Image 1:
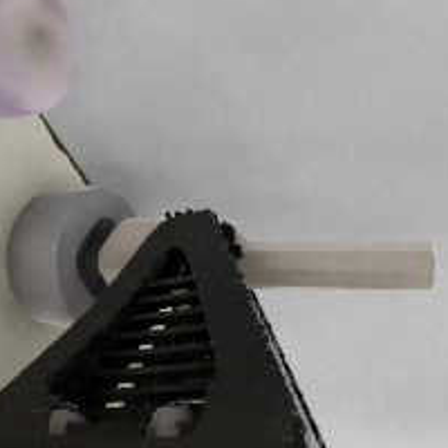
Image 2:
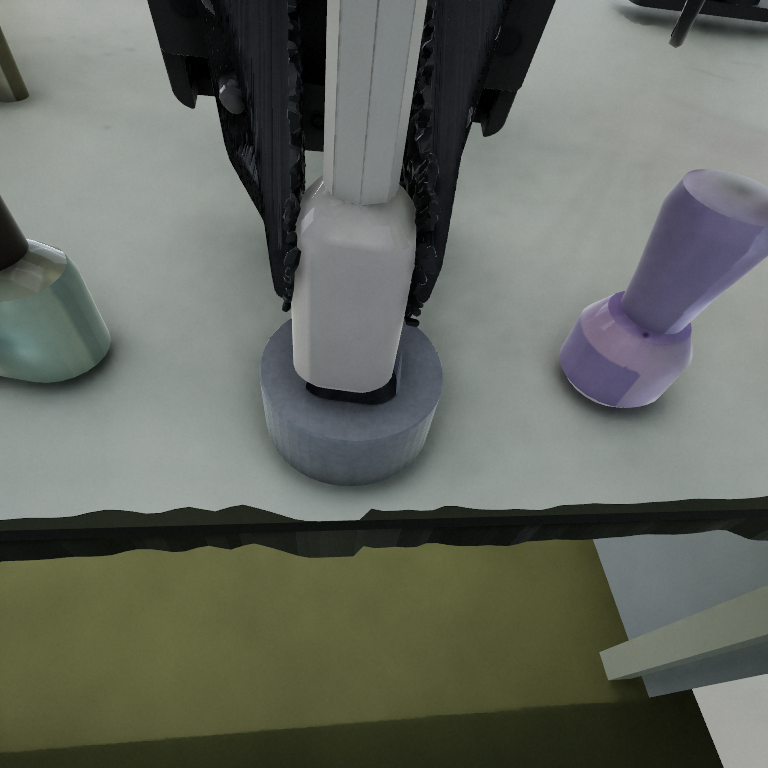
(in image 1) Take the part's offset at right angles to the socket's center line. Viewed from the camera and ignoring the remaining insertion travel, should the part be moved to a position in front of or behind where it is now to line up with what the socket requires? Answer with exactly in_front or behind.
in_front
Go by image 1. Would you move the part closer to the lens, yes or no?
Yes
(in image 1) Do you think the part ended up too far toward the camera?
No
